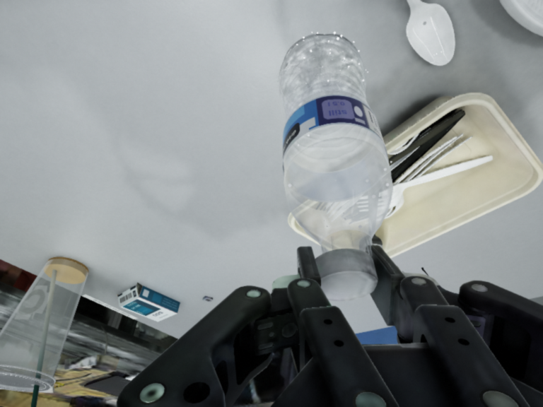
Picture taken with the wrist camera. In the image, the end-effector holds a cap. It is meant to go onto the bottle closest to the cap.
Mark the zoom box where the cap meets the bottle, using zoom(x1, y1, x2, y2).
zoom(260, 210, 400, 350)
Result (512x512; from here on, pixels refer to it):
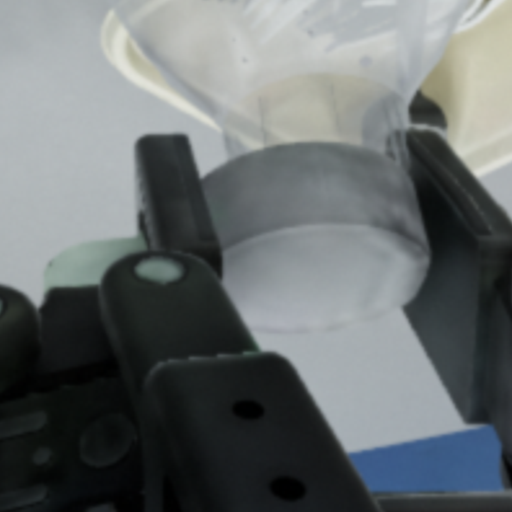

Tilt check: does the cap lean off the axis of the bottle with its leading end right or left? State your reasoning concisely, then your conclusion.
Leading end at (296, 200)
10 mm back along its center line: (308, 271)
If it were straight, that would be at (306, 270)
The difference has a component of 2.8 px right
At about 8.18 px/mm, that's 2.8 / 8.18 = 0.3 mm
Its back end leans asin(0.3 / 10) = 2° that way, so its leading end points left
=> left

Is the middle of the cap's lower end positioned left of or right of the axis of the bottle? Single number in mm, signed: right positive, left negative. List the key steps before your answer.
Leading end at (296, 200), bottle at (323, 185)
Gap along the axis ≈ 1.7 mm
Pushed straight on, it lands at (295, 189)
Its miss has a component of 28.4 px left
Scale that way ≈ 7.81 px/mm
Offset = 28.4 / 7.81 = 3.6 mm
=> -3.6
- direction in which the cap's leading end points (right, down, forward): [-0.02, -0.75, 0.66]
